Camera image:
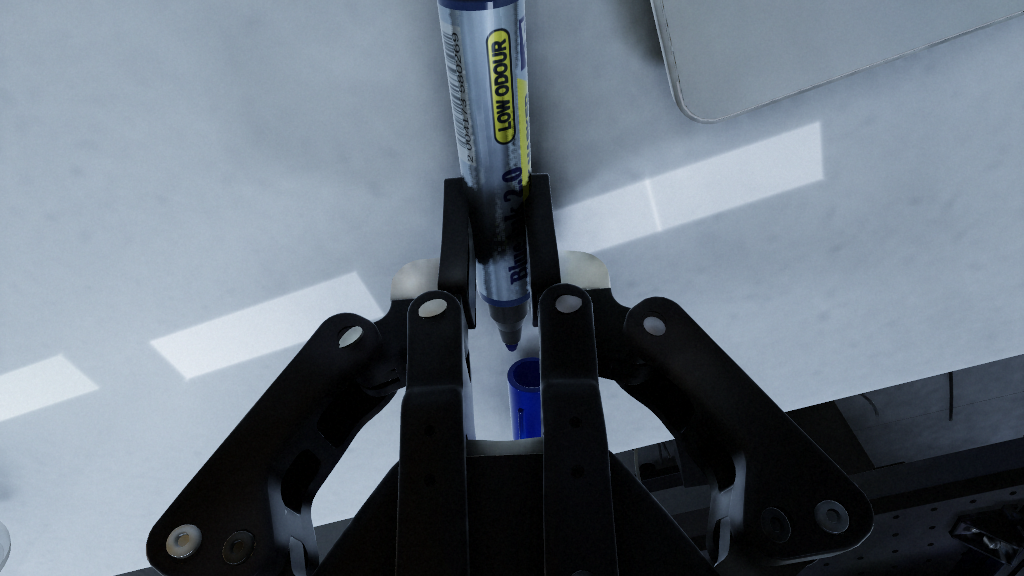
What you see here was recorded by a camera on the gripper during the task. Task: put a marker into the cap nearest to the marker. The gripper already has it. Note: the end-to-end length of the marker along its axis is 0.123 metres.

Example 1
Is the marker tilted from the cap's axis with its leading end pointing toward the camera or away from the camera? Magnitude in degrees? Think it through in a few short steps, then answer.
If it were straight, the marker would be seen about 47° from end-on
It's seen about 40° from end-on
Its tail end leans 47 - 40 = 7° toward the camera, so its leading end points away from the camera
Answer: away, 7 deg
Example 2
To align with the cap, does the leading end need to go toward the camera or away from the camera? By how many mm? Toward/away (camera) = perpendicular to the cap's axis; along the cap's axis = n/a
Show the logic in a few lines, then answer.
Leading end at [512, 350], cap at [532, 373]
Gap along the axis ≈ 9.3 mm
Pushed straight in, it lands at [513, 369]
Its miss has a component of 5.0 px away from the camera
Scale that way ≈ 1.99 px/mm
Offset = 5.0 / 1.99 = 2.5 mm
Answer: toward, 2.5 mm
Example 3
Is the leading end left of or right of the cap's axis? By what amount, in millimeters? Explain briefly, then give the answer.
Leading end at [512, 350], cap at [532, 373]
Gap along the axis ≈ 9.3 mm
Pushed straight in, it lands at [513, 369]
Its miss has a component of 18.4 px left
Scale that way ≈ 2.79 px/mm
Offset = 18.4 / 2.79 = 6.6 mm
Answer: left, 6.6 mm
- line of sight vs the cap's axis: 45 deg
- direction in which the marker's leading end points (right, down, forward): [0.06, 0.72, 0.69]
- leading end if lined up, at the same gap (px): [531, 354]
